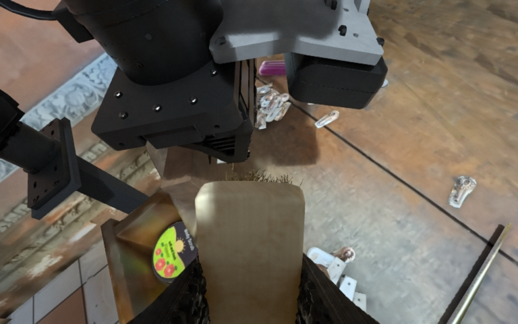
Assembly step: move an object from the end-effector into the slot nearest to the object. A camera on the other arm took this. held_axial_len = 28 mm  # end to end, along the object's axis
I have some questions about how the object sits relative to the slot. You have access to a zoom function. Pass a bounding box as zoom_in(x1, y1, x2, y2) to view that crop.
zoom_in(150, 110, 250, 210)
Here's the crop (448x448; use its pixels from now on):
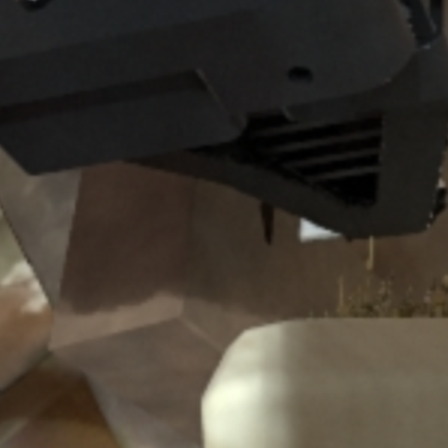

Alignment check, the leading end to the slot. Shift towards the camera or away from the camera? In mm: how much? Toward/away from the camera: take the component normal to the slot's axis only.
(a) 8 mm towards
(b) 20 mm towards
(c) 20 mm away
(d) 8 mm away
d

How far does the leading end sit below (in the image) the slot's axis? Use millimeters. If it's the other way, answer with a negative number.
4

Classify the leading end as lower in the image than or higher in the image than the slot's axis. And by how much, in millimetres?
Lower, 4 mm

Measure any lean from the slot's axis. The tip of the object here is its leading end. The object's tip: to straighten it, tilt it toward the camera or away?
Away, by 5°.

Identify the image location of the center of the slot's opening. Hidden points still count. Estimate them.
(267, 209)

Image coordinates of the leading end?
(301, 220)

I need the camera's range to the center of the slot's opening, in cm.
23.1 cm

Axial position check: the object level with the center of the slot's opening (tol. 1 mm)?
No

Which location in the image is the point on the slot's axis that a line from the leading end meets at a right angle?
(314, 196)
